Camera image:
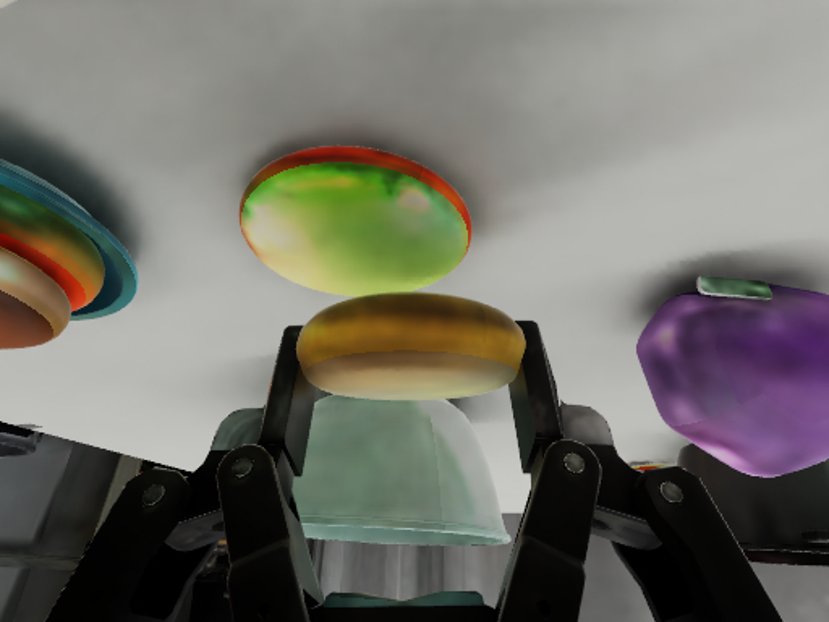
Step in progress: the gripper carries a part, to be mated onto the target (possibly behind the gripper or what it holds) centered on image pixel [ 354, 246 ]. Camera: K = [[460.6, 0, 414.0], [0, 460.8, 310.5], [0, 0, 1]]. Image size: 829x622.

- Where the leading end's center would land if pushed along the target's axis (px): (416, 250)
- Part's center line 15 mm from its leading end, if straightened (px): (411, 369)
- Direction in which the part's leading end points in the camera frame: [0.01, -0.93, 0.36]
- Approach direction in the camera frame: [0.03, -0.87, 0.50]
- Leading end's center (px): (413, 322)
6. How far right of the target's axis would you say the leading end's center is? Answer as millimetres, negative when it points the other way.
+20
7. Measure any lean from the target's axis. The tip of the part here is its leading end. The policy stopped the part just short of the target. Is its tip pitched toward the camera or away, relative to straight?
Its tip is pitched toward the camera.
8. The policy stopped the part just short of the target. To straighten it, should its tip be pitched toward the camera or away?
Its tip should be pitched away from the camera.
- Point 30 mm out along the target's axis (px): (344, 328)
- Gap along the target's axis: 27 mm
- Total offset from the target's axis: 20 mm
